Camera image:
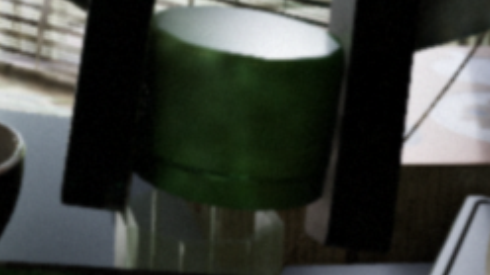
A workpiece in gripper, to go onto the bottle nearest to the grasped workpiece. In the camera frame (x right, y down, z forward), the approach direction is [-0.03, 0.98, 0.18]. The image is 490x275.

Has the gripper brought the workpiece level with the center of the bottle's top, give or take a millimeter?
No
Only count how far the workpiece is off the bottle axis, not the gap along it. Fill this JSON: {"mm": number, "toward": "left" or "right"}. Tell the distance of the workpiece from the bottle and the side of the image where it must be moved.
{"mm": 3.1, "toward": "left"}
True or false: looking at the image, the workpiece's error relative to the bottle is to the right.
True
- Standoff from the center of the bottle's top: 0.0056 m
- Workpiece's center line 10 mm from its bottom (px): (237, 92)
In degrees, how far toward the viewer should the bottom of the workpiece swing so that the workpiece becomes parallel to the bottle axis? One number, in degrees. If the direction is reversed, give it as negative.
2
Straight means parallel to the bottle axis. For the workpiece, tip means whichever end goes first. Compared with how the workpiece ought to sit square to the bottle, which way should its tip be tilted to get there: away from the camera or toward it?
Toward it
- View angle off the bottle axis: 69 degrees
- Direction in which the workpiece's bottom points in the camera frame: [-0.12, 0.97, 0.22]
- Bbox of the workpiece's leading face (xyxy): [125, 132, 327, 212]
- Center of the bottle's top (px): (199, 214)
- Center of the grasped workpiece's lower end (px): (226, 169)
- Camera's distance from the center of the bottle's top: 15.8 cm
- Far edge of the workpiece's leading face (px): (227, 135)
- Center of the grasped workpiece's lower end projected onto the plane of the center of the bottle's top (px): (224, 212)
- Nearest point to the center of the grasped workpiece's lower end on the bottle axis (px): (200, 170)
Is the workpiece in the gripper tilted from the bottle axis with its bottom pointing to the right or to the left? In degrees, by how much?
Left, 5 degrees
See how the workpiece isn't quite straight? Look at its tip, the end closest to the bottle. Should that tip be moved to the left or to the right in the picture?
Right
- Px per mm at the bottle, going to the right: 8.2
